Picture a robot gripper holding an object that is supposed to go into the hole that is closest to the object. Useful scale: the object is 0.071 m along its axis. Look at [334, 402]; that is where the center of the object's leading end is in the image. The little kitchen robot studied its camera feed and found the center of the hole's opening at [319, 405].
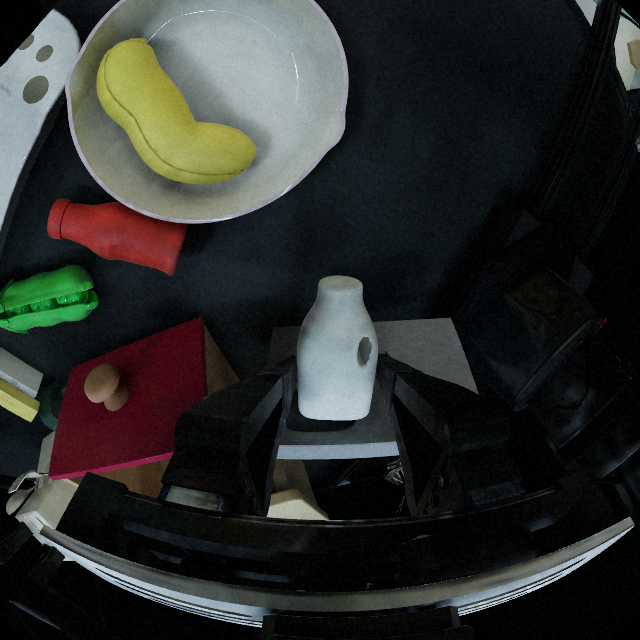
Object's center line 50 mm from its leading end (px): [338, 324]
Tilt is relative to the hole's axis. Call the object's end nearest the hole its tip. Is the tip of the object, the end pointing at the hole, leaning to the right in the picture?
No
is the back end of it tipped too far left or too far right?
right
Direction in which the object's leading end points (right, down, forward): [-0.02, 0.89, 0.46]
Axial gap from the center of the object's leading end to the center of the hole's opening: 4.8 mm
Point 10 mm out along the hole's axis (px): [317, 396]
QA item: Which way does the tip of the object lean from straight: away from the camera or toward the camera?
The tip leans 16° toward the camera.
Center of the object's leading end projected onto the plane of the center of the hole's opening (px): [334, 406]
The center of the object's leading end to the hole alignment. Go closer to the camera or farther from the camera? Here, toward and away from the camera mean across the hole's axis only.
Farther
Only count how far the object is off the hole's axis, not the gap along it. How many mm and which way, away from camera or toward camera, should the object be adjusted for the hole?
2.3 mm away from the camera.
